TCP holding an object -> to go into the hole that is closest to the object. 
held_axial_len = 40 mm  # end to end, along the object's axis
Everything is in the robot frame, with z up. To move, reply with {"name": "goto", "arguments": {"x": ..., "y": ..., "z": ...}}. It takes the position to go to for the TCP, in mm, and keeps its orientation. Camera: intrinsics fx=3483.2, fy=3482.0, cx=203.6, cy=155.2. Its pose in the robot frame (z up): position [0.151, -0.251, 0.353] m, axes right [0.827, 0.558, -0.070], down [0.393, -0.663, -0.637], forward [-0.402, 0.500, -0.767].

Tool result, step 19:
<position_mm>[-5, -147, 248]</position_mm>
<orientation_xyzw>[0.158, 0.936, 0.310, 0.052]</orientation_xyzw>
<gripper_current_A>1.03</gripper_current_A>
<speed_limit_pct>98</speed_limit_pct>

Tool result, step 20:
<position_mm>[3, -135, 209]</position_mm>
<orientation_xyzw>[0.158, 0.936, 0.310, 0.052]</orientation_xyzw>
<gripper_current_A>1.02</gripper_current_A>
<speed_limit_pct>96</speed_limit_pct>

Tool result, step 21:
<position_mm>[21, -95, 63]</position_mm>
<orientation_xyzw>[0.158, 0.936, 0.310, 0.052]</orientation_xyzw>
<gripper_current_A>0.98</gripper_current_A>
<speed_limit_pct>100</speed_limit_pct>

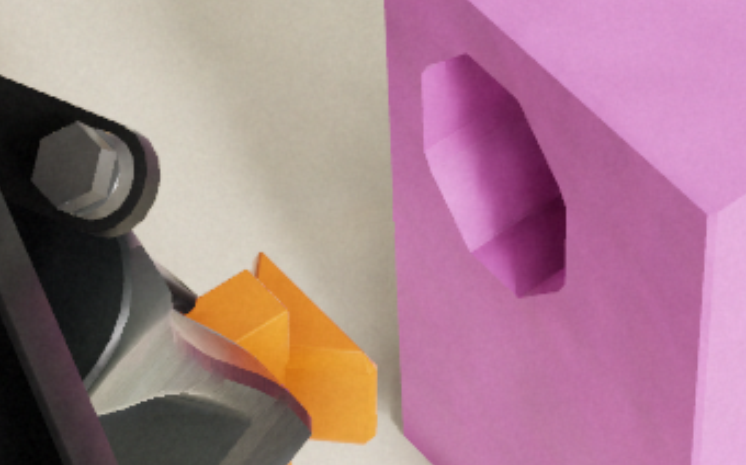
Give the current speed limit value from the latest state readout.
100%
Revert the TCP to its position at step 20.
{"name": "goto", "arguments": {"x": 3, "y": -135, "z": 209}}
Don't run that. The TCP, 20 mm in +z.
{"name": "goto", "arguments": {"x": 21, "y": -95, "z": 83}}
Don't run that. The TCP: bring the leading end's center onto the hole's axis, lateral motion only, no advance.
{"name": "goto", "arguments": {"x": 21, "y": -95, "z": 71}}
